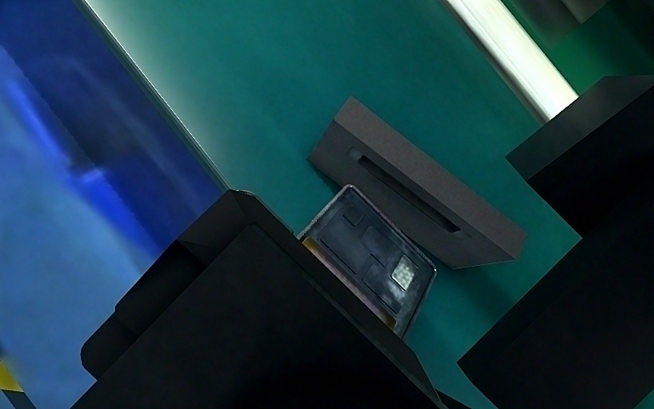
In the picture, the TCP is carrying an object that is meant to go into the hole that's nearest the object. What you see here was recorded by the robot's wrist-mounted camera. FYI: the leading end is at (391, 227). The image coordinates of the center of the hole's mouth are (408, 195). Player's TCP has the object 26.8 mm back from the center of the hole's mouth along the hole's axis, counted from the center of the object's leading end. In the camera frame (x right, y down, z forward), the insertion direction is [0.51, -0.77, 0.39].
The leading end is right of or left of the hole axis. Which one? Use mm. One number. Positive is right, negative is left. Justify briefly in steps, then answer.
Leading end at (391, 227), hole at (408, 195)
Gap along the axis ≈ 26.8 mm
Pushed straight in, it lands at (409, 195)
Its miss has a component of 0.4 px right
Scale that way ≈ 1.51 px/mm
Offset = 0.4 / 1.51 = 0.3 mm
=> 0.3

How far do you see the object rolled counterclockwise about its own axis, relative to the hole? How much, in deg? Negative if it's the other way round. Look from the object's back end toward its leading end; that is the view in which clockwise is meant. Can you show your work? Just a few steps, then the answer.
Across its leading end, its midline runs from (349, 185) to (433, 268)
Matched to the hole, that would run from (349, 185) to (433, 268)
So it's rolled about 0°
=> 0

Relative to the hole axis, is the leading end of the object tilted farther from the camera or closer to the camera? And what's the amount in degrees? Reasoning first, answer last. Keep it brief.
If it were straight, the object would be seen about 64° from end-on
It's seen about 46° from end-on
Its back end leans 64 - 46 = 18° closer to the camera, so its leading end points farther from the camera
=> Farther, 18°

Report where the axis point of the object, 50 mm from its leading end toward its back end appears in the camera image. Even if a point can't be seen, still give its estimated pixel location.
(354, 281)

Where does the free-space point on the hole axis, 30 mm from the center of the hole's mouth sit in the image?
(389, 230)

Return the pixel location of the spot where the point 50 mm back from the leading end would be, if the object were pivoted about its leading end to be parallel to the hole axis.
(354, 294)

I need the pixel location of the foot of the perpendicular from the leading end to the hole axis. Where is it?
(391, 226)
